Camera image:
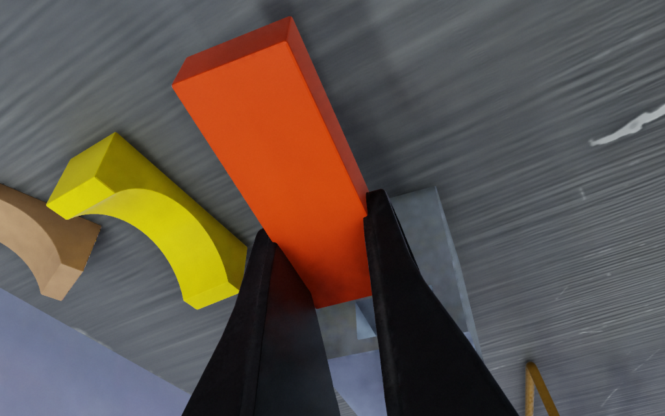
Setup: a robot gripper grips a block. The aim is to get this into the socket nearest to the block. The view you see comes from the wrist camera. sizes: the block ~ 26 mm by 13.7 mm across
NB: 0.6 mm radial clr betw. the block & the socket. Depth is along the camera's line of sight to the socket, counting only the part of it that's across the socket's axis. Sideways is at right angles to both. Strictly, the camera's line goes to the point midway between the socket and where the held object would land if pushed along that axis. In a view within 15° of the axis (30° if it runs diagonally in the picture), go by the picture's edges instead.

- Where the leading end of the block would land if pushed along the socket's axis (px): [381, 324]
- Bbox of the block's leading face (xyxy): [315, 254, 401, 310]

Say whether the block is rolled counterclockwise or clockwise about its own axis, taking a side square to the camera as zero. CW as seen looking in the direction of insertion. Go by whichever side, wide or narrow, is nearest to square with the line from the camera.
Clockwise

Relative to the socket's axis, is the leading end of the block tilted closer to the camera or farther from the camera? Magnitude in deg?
Closer, 5 deg

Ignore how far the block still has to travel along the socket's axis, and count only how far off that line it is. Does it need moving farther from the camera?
Yes.

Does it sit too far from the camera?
No.
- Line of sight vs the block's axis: 45 deg
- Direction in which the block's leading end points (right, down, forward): [0.37, 0.71, 0.60]

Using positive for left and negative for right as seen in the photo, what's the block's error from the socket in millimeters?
+6.0 mm

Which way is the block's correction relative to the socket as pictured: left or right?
Right
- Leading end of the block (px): [357, 281]

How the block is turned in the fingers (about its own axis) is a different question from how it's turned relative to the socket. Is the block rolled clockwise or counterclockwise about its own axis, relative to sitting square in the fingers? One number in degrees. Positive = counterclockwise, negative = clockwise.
1
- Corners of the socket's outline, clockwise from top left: [355, 301], [431, 284], [439, 323], [357, 340]

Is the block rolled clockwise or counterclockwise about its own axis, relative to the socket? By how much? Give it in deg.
Counterclockwise, 1 deg
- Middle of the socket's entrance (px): [395, 312]
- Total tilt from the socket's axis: 5 deg
